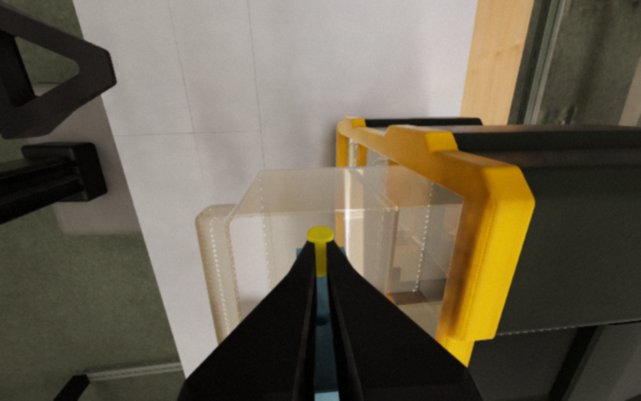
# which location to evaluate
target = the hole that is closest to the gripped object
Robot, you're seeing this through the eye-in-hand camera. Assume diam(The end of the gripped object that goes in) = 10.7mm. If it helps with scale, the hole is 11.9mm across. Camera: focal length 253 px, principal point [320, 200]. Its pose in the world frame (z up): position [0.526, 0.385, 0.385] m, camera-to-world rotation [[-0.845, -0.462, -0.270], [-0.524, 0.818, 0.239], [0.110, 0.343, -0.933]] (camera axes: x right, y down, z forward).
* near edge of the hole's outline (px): [318, 326]

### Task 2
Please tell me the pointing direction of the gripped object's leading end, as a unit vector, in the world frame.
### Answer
[-0.53, 0.84, -0.13]
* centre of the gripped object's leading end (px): [320, 274]

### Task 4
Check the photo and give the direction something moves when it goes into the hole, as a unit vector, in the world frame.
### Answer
[-0.51, 0.86, 0.00]
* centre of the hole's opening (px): [319, 316]
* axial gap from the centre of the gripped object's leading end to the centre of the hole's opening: 25.6 mm
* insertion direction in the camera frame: [-0.02, 0.94, 0.34]
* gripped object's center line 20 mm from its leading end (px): [320, 240]
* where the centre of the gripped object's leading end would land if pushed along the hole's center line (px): [319, 315]

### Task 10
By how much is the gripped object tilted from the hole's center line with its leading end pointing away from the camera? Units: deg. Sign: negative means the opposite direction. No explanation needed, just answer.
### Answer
8

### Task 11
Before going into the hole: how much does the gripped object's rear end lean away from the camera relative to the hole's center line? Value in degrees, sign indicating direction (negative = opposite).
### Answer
-8
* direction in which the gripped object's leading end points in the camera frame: [-0.01, 0.88, 0.47]

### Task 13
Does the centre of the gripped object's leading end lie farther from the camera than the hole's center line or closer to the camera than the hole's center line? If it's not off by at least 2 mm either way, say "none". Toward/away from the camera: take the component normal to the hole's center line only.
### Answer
none

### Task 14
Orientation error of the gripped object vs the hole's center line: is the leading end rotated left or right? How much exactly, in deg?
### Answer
right, 1°
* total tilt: 8°
